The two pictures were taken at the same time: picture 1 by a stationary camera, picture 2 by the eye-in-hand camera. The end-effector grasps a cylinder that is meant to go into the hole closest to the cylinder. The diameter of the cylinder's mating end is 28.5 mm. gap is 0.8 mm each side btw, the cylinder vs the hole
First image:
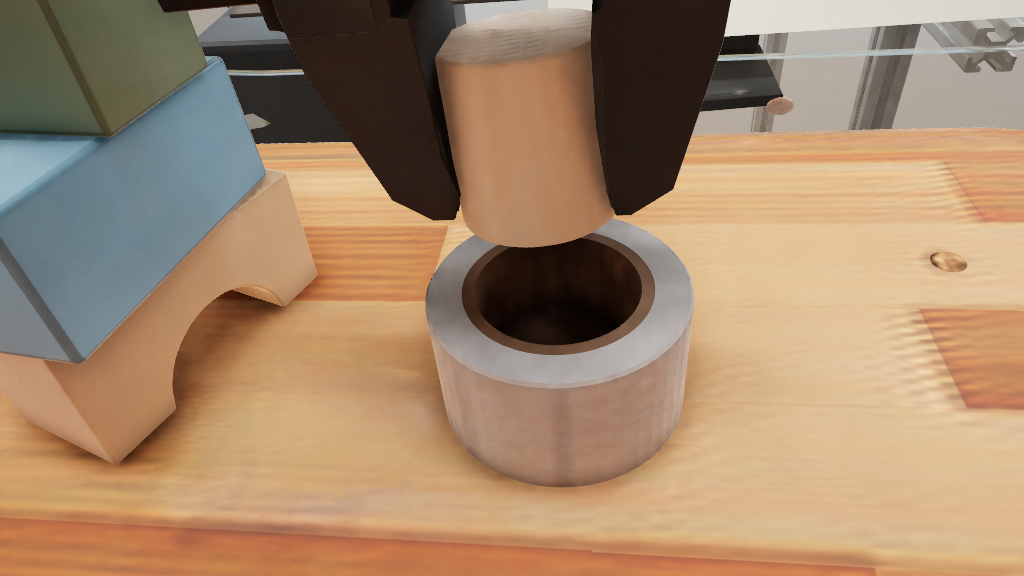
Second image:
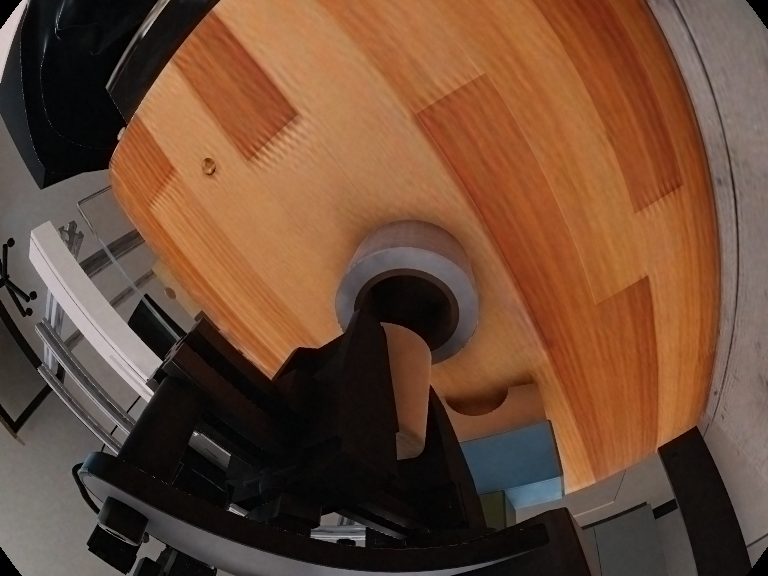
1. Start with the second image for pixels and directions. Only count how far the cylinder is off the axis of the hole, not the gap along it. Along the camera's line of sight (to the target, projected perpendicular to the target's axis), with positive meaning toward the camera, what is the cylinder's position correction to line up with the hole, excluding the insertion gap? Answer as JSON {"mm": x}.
{"mm": 7.5}

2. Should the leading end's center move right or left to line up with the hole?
right

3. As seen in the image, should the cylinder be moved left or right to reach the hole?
Right

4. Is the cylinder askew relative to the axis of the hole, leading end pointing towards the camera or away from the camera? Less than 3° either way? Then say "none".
towards

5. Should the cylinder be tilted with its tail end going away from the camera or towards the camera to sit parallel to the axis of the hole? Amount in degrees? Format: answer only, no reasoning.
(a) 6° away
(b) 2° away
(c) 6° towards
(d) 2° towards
c
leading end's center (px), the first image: (541, 206)
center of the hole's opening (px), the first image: (557, 285)
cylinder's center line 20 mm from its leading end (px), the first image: (526, 98)
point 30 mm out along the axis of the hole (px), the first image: (549, 135)
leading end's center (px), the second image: (386, 354)
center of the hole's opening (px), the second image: (406, 316)
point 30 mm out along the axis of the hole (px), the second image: (396, 384)
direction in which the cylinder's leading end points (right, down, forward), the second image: [0.16, -0.59, 0.79]
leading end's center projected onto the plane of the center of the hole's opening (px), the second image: (390, 331)
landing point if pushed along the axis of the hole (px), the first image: (544, 258)

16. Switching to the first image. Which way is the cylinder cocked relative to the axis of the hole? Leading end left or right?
right

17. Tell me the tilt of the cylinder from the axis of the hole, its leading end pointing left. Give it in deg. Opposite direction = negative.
-4
